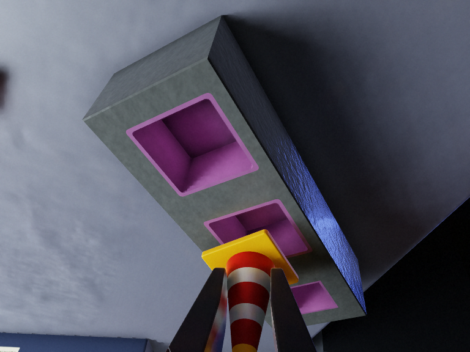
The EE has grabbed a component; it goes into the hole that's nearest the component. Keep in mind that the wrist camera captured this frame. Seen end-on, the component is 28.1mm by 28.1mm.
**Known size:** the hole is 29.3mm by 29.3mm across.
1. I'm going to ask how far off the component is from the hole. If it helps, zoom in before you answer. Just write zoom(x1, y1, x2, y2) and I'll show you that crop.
zoom(150, 82, 420, 352)
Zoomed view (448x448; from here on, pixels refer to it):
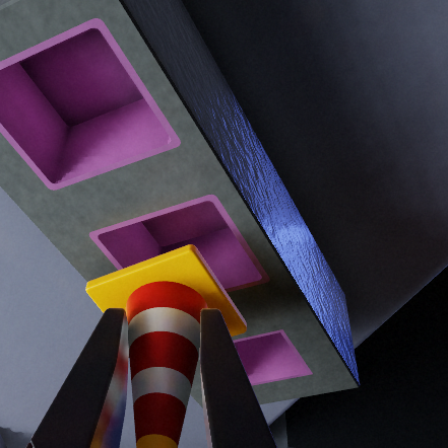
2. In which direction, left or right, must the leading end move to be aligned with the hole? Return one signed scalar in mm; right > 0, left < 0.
2
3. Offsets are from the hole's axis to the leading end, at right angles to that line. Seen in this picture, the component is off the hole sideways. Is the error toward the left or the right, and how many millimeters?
Toward the left, 2 mm
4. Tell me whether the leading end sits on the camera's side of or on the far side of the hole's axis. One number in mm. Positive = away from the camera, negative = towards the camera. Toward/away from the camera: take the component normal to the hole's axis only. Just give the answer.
7
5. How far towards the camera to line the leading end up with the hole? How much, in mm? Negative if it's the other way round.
7
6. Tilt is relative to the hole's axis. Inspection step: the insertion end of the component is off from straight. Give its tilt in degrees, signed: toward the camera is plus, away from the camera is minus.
-8°
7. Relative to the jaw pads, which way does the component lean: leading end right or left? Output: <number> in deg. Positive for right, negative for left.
0
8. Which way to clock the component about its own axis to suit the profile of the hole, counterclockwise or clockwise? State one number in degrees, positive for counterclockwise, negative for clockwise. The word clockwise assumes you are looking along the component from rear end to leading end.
-1
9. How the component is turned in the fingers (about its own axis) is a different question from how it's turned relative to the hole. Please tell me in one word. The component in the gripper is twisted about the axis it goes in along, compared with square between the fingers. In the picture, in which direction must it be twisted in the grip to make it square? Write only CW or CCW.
CW
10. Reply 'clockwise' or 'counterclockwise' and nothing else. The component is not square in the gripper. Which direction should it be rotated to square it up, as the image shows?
clockwise
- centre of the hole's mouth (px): (180, 257)
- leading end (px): (167, 303)
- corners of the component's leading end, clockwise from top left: (85, 281), (193, 241), (248, 323), (145, 356)
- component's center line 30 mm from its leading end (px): (159, 415)
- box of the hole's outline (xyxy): [95, 199, 263, 306]
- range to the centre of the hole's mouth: 15.6 cm
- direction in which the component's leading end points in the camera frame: [0.09, -0.55, 0.83]
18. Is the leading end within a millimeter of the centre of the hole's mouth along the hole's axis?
no
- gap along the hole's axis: 8 mm
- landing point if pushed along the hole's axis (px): (169, 276)
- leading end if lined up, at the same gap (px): (179, 284)
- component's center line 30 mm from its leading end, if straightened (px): (157, 427)
